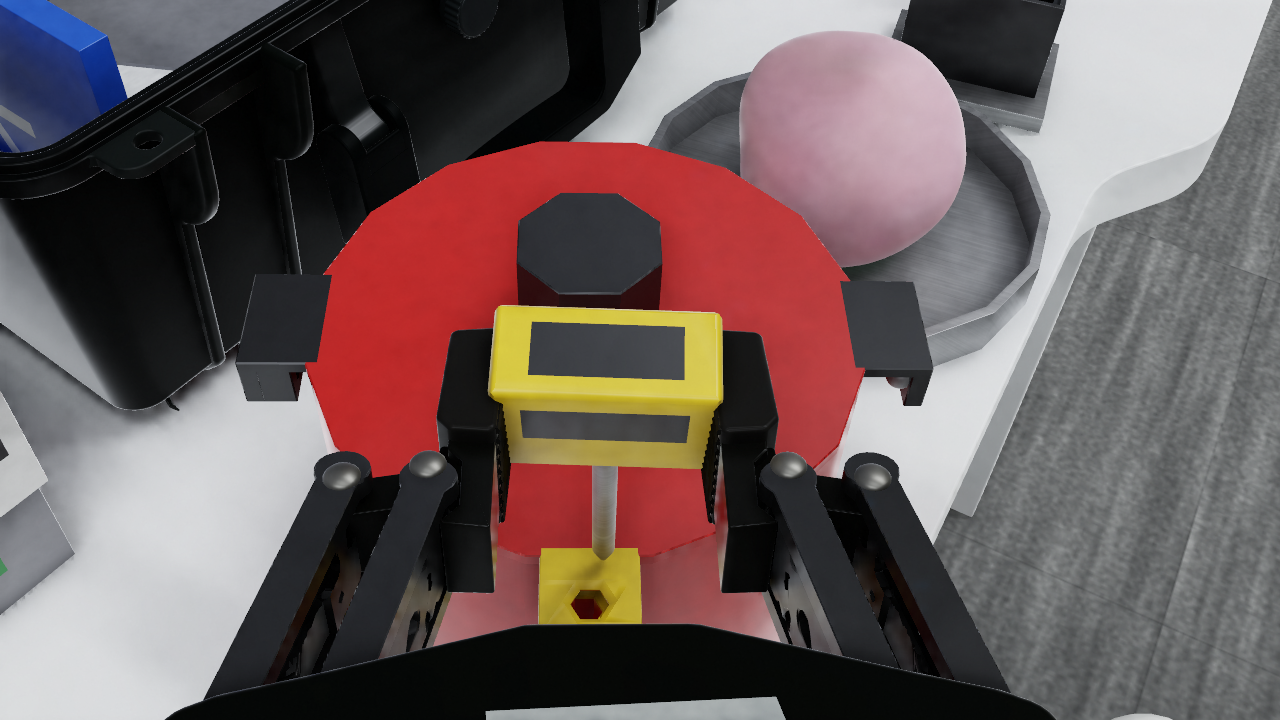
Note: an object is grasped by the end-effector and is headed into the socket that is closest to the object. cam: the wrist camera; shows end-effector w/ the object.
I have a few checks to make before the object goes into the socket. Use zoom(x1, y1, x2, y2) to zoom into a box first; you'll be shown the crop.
zoom(420, 420, 700, 700)
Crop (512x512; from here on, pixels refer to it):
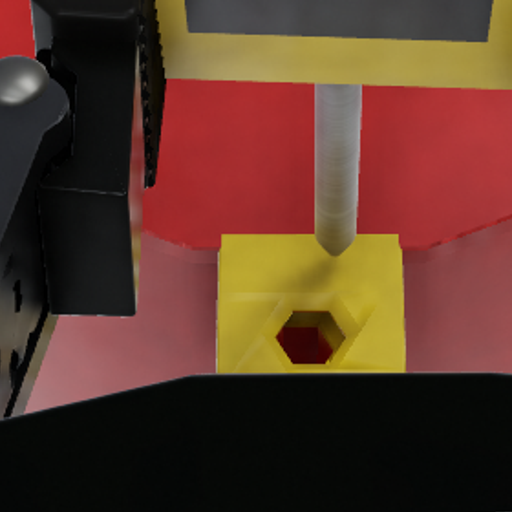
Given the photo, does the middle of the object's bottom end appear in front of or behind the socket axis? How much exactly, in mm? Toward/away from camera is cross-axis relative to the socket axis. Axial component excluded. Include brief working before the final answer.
Bottom at (334, 250), socket at (310, 330)
Gap along the axis ≈ 1.5 mm
Pushed straight in, it lands at (334, 258)
Its miss has a component of 71.9 px away from the viewer
Scale that way ≈ 9.03 px/mm
Offset = 71.9 / 9.03 = 8.0 mm
Answer: behind, 8.0 mm
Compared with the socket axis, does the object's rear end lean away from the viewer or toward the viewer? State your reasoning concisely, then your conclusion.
If it were straight, the object would be seen about 32° from end-on
It's seen about 21° from end-on
Its rear end leans 32 - 21 = 11° toward the viewer, so its bottom points away from the viewer
Answer: toward
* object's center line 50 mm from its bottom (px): (339, 19)
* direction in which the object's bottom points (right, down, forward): [-0.03, 0.50, 0.87]
